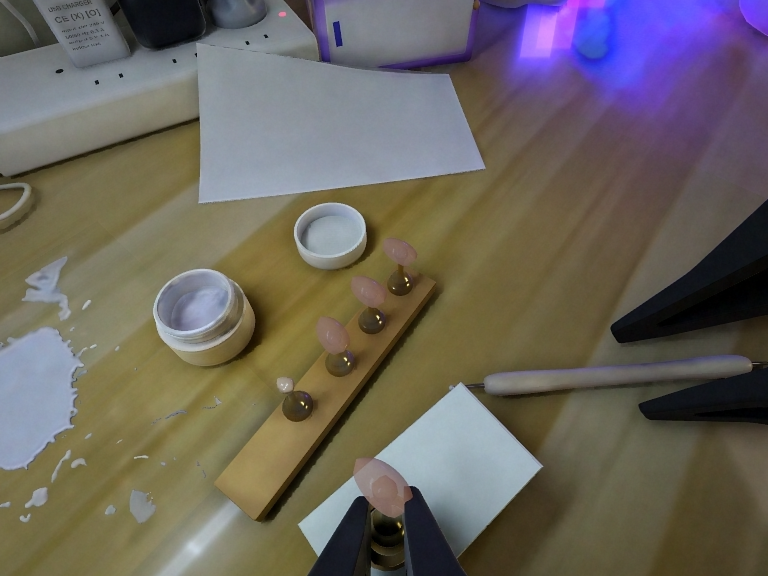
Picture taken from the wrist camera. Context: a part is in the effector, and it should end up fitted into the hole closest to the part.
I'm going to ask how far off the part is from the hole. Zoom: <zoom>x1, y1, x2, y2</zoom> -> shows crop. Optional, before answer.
<zoom>330, 426, 480, 576</zoom>
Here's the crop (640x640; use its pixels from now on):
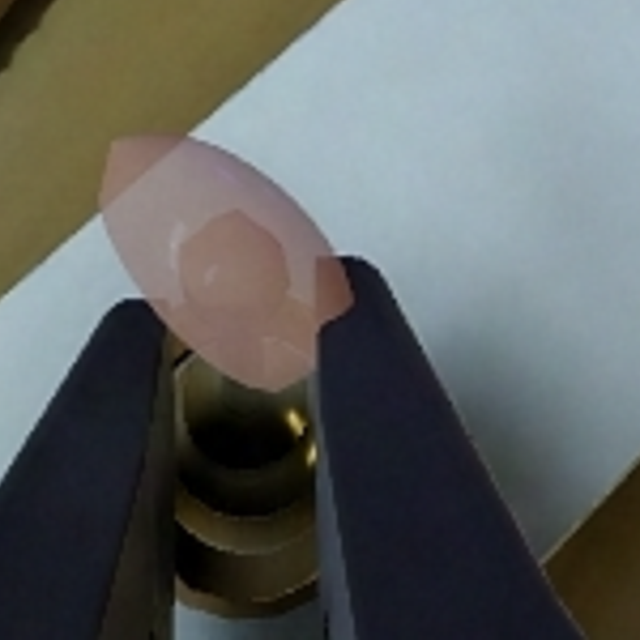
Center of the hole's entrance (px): (243, 446)
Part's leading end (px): (249, 447)
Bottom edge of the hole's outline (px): (244, 603)
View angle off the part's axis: 20 degrees
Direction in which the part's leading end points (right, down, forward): [0.04, 0.76, 0.65]
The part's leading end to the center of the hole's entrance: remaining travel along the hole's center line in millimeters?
Hard to tell from nearly end-on: probably 1 to 14 mm. A side view would help.
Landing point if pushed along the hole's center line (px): (249, 451)
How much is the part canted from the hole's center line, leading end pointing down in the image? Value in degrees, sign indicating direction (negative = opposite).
17
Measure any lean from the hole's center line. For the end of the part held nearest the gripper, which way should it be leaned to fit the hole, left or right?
right
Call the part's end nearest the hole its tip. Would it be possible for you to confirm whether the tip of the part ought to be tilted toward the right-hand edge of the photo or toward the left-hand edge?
It ought to be tilted toward the left-hand edge.
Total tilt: 17 degrees
